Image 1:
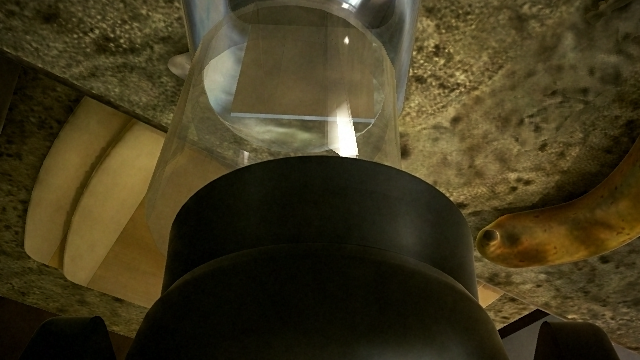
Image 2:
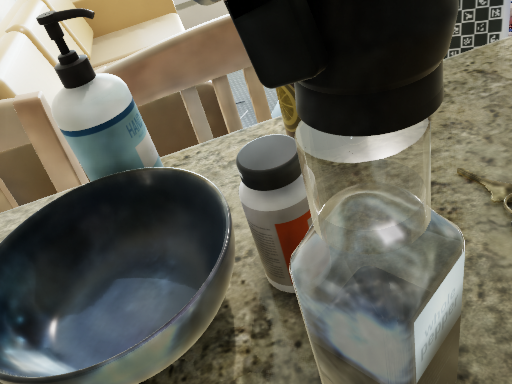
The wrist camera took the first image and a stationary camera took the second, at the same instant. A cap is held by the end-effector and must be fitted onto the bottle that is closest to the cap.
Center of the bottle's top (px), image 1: (274, 239)
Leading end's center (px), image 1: (320, 259)
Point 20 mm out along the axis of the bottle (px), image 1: (260, 349)
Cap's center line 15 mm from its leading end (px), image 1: (318, 346)
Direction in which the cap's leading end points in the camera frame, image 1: [0.02, -0.74, 0.67]
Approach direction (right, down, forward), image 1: [0.05, -0.72, 0.69]
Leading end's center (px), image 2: (367, 97)
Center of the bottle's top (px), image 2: (359, 123)
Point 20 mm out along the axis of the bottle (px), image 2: (353, 67)
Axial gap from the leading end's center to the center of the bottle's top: 5 mm
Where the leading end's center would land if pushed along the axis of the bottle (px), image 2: (368, 110)
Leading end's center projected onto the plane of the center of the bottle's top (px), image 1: (322, 235)
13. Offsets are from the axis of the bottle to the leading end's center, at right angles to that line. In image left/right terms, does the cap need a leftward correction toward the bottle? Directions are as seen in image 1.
Yes
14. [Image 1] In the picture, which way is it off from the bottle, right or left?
right
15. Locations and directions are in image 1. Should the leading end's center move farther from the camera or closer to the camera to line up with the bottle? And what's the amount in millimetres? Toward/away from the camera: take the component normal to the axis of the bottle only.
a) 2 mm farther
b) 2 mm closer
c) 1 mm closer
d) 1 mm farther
a
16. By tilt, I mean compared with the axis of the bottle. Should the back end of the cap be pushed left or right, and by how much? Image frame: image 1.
Left, 2°
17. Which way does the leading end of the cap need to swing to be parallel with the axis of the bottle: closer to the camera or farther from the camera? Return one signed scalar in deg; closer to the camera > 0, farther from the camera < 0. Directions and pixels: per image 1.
-1
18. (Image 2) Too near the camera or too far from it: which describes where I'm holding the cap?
Too far from it.
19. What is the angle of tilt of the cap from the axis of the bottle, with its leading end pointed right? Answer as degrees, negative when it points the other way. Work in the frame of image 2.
-2
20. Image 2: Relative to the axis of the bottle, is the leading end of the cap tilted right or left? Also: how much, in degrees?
Left, 2°
